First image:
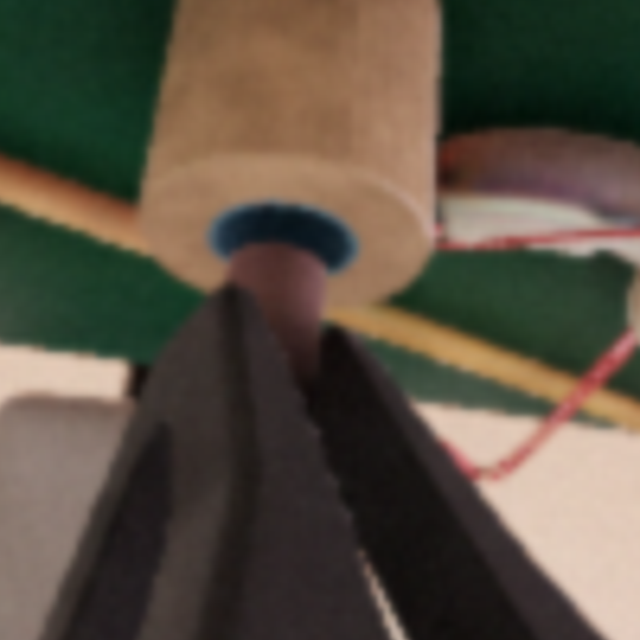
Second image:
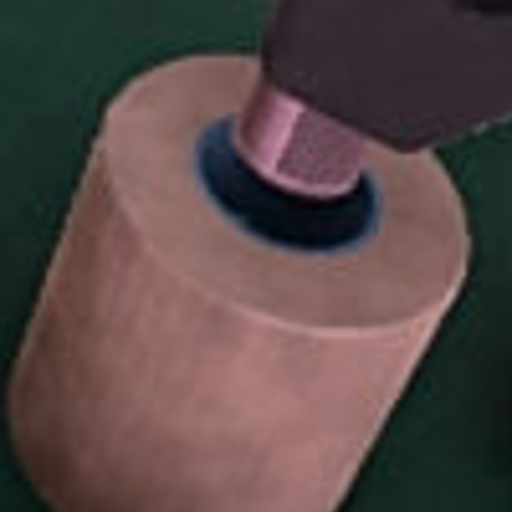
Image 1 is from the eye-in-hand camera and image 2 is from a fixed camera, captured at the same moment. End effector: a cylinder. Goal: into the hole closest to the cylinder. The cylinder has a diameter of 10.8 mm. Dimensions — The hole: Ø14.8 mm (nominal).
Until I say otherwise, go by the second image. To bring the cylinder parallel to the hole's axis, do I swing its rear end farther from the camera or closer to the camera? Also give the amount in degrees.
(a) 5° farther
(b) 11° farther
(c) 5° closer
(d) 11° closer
c

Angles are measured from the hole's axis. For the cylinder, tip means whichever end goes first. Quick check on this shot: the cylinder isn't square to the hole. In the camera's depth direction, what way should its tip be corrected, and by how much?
Away from the camera, 5°
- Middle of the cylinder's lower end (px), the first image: [277, 267]
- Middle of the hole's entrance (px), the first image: [282, 243]
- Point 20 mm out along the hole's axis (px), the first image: [263, 417]
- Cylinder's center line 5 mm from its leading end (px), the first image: [271, 306]
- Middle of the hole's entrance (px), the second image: [288, 181]
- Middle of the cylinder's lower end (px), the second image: [291, 156]
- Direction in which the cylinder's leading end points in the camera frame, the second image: [-0.33, 0.80, 0.49]
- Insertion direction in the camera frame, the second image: [-0.28, 0.78, 0.56]
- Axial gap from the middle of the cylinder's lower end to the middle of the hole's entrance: 3 mm
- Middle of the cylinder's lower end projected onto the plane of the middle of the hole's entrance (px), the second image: [281, 180]
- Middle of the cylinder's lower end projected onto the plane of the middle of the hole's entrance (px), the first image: [280, 245]

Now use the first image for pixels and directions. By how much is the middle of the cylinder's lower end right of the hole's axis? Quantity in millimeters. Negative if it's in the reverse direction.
0
